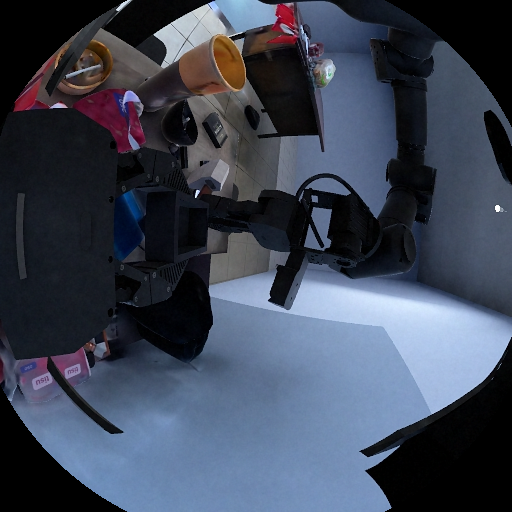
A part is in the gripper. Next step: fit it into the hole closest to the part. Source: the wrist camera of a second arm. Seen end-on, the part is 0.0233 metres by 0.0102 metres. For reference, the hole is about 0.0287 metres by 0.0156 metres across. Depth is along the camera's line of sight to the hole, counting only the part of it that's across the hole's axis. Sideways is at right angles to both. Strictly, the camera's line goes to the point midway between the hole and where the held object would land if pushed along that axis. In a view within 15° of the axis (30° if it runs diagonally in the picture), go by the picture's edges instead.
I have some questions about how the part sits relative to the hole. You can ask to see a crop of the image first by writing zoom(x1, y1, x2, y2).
zoom(160, 140, 260, 240)
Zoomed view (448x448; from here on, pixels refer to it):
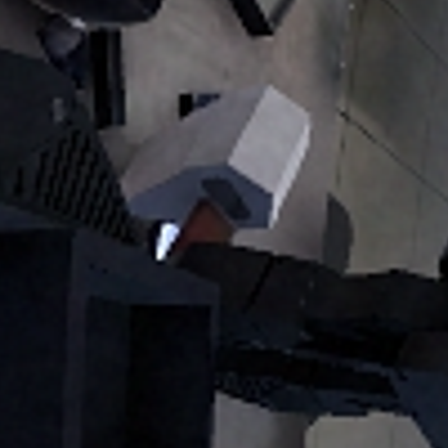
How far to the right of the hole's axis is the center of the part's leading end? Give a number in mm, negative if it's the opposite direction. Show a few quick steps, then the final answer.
Leading end at (219, 212), hole at (226, 199)
Gap along the axis ≈ 7.7 mm
Pushed straight in, it lands at (225, 199)
Its miss has a component of 0.4 px left
Scale that way ≈ 2.26 px/mm
Offset = 0.4 / 2.26 = 0.2 mm
Answer: -0.2
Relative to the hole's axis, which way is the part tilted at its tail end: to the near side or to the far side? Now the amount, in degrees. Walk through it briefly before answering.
If it were straight, the part would be seen about 56° from end-on
It's seen about 61° from end-on
Its tail end leans 61 - 56 = 5° to the far side, so its leading end points to the near side
Answer: Far side, 5 deg
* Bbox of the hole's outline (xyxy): [200, 176, 251, 220]
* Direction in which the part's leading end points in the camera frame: [0.35, -0.89, 0.28]
